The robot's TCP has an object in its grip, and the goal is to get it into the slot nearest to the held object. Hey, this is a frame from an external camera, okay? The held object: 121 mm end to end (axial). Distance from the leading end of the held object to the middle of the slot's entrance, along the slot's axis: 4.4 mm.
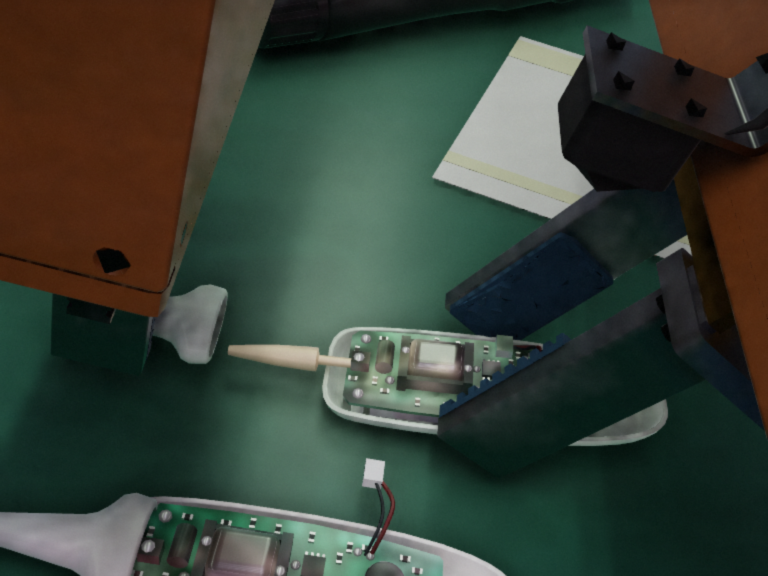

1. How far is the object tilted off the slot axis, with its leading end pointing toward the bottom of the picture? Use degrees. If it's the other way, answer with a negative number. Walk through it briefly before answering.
Leading end at (228, 350)
50 mm back along its center line: (409, 369)
If it were straight, that would be at (407, 379)
The difference has a component of 10.0 px toward the top of the picture
At about 3.64 px/mm, that's 10.0 / 3.64 = 2.7 mm
Its rear end leans asin(2.7 / 50) = 3° that way, so its leading end points toward the bottom of the picture
Final answer: 3
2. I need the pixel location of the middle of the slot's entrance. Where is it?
(217, 325)
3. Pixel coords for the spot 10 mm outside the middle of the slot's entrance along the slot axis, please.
(253, 331)
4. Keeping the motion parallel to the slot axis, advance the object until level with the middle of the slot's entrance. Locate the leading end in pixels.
(213, 347)
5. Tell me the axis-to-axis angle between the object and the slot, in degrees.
5°
